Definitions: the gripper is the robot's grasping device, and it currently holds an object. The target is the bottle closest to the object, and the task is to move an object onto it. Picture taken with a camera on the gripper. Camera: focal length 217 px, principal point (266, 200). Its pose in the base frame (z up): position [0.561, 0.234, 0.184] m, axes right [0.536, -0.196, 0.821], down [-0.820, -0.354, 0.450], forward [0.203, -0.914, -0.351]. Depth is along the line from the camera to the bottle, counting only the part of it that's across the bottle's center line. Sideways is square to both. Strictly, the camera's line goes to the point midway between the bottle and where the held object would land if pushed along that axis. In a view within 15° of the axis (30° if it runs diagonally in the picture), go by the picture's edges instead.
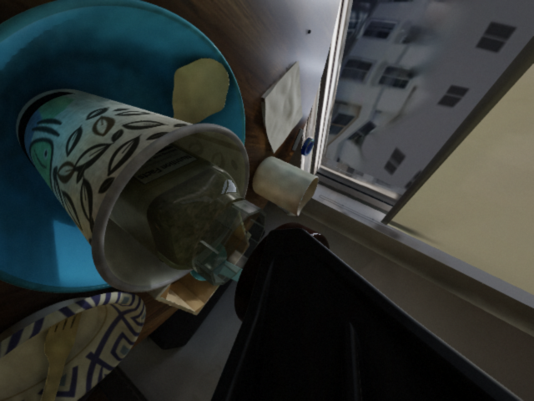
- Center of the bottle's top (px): (242, 247)
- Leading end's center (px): (276, 272)
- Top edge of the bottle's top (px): (265, 212)
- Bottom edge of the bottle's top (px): (216, 286)
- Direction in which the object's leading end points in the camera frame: [-0.71, -0.29, 0.64]
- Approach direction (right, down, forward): [-0.82, -0.45, 0.35]
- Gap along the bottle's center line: 19.1 mm
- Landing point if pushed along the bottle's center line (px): (241, 248)
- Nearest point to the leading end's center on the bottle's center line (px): (277, 271)

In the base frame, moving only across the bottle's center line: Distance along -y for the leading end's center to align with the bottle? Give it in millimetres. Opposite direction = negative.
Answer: 0.4

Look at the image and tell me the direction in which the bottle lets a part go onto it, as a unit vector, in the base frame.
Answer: [0.00, 0.00, -1.00]

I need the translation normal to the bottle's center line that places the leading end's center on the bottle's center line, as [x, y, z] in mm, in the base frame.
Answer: [0.6, -0.4, 0.0]

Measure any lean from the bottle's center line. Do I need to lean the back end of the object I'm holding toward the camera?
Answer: No.

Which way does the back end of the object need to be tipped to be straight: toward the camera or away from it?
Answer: The back end needs to be tipped away from the camera.

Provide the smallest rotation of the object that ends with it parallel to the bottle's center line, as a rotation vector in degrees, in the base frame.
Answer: [20, -1, 0]
